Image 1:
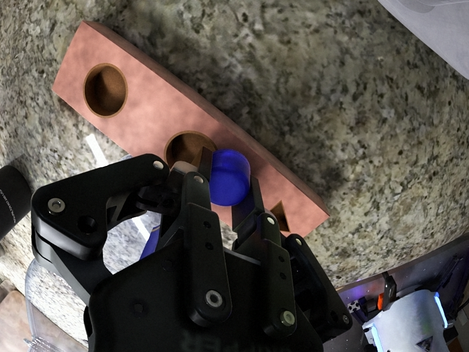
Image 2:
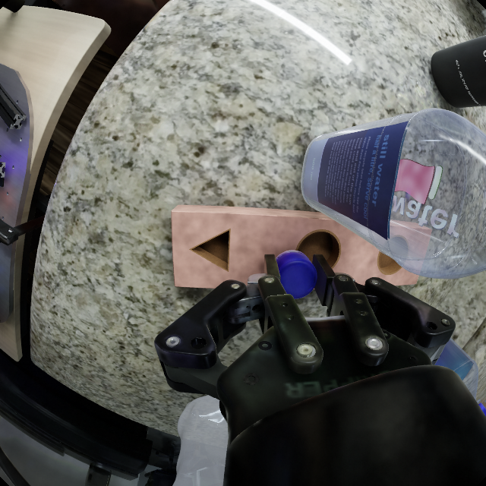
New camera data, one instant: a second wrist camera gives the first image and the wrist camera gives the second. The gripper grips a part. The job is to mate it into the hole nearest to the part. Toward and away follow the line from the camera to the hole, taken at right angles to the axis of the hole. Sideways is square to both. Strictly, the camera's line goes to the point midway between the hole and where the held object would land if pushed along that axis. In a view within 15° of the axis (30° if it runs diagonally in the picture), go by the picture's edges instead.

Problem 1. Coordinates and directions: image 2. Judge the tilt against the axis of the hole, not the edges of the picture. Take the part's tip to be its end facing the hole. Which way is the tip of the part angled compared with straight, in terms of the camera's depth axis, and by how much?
Away from the camera, 6°

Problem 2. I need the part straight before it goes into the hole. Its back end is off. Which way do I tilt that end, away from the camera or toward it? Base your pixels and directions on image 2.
Away from the camera.

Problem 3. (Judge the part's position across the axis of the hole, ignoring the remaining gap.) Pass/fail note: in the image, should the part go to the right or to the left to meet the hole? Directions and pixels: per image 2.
To the right
